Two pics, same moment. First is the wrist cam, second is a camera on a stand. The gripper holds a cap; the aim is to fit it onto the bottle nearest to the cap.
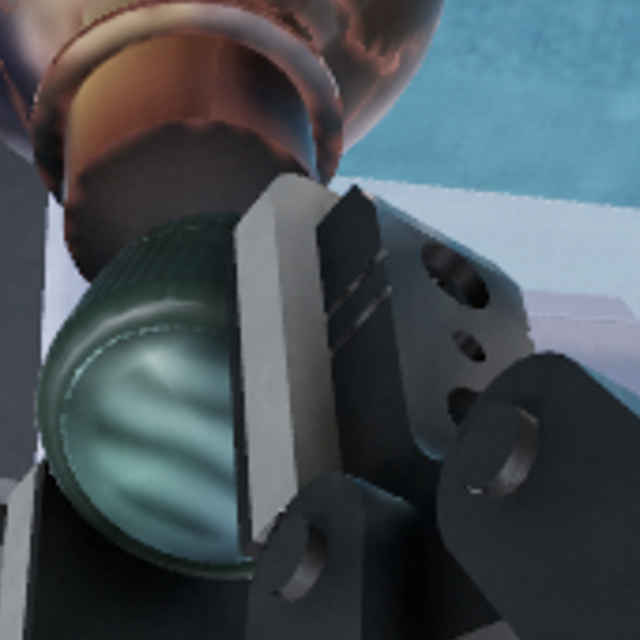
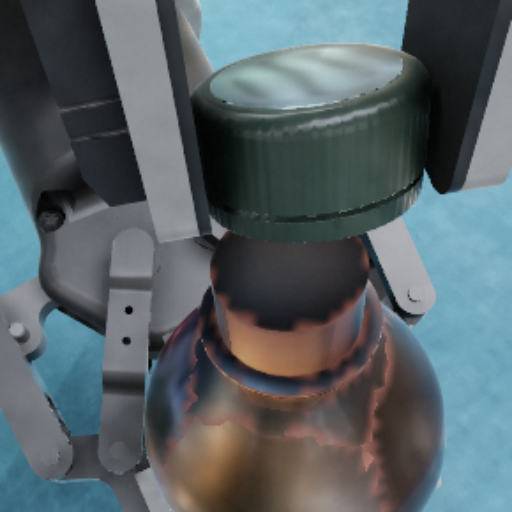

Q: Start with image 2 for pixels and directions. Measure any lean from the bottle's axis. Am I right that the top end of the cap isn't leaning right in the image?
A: Yes
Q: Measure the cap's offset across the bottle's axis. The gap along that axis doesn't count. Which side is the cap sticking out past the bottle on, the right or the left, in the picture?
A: right
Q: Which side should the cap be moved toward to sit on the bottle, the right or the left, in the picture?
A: left
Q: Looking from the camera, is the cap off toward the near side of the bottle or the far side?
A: Near side
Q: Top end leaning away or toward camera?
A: away
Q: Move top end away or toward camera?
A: toward
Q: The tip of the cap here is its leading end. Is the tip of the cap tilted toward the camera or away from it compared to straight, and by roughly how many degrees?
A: Toward the camera, 20°
